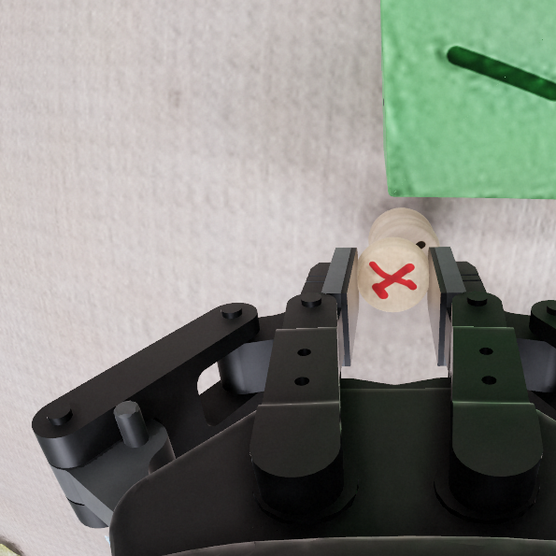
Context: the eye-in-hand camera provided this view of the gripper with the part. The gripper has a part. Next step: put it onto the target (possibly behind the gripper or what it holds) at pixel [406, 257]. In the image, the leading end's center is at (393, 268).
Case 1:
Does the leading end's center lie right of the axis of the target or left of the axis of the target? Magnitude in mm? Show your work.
Leading end at (393, 268), target at (406, 257)
Gap along the axis ≈ 5.9 mm
Pushed straight on, it lands at (392, 262)
Its miss has a component of 13.3 px left
Scale that way ≈ 2.89 px/mm
Offset = 13.3 / 2.89 = 4.6 mm
=> Left, 4.6 mm
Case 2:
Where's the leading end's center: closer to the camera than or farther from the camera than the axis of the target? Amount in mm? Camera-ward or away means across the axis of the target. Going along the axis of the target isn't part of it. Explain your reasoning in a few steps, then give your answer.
Leading end at (393, 268), target at (406, 257)
Gap along the axis ≈ 5.9 mm
Pushed straight on, it lands at (392, 262)
Its miss has a component of 4.1 px farther from the camera
Scale that way ≈ 2.67 px/mm
Offset = 4.1 / 2.67 = 1.5 mm
=> Farther, 1.5 mm
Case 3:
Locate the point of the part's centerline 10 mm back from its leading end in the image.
(393, 280)
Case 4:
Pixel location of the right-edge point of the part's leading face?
(428, 267)
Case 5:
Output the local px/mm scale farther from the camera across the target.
2.7
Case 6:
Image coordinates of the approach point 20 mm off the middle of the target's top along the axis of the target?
(408, 281)
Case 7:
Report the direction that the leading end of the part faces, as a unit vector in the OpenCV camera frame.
[0.02, -0.33, 0.94]
